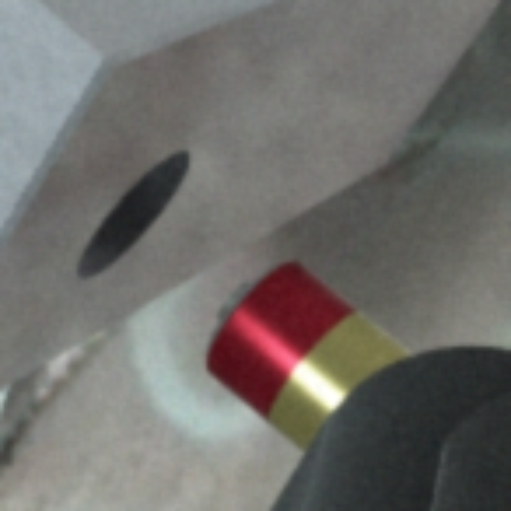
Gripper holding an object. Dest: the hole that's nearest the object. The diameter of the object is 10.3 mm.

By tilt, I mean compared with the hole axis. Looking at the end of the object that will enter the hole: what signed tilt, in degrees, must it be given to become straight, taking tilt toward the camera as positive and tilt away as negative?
3.7°
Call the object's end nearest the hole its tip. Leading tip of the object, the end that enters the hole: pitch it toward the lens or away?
Toward the lens
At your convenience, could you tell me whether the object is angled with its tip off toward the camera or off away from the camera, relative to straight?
Away
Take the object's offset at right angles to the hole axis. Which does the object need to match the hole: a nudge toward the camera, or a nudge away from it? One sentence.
It needs a nudge toward the camera.
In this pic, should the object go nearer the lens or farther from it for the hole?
Nearer
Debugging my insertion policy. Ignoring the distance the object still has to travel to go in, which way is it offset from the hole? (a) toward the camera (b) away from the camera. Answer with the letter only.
b
